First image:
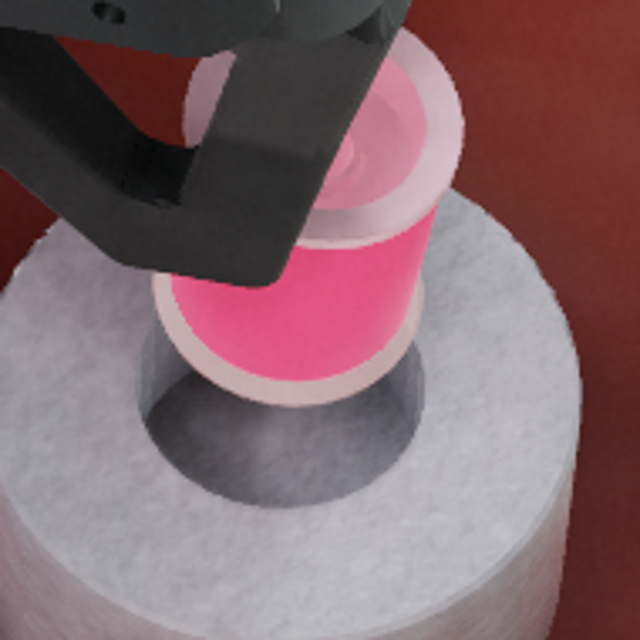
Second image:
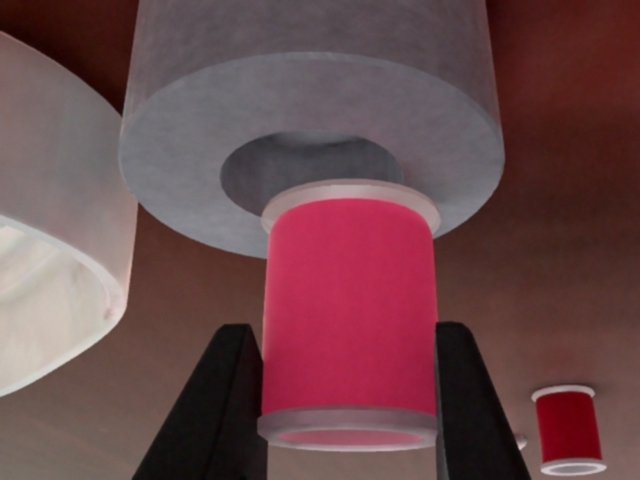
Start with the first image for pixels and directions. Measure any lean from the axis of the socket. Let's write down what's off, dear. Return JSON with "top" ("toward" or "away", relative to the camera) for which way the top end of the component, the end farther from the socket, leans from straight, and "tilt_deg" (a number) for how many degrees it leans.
{"top": "toward", "tilt_deg": 3}

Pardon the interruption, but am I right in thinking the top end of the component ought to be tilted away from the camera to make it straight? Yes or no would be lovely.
Yes

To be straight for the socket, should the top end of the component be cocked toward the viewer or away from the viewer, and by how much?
Away from the viewer, 3°

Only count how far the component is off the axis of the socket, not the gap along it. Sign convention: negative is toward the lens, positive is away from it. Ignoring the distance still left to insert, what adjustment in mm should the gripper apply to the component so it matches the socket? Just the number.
-5

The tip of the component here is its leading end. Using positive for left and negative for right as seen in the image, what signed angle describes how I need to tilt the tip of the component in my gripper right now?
-5°

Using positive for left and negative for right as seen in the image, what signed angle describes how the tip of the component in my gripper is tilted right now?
5°

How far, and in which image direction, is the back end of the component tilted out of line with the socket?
5° to the right
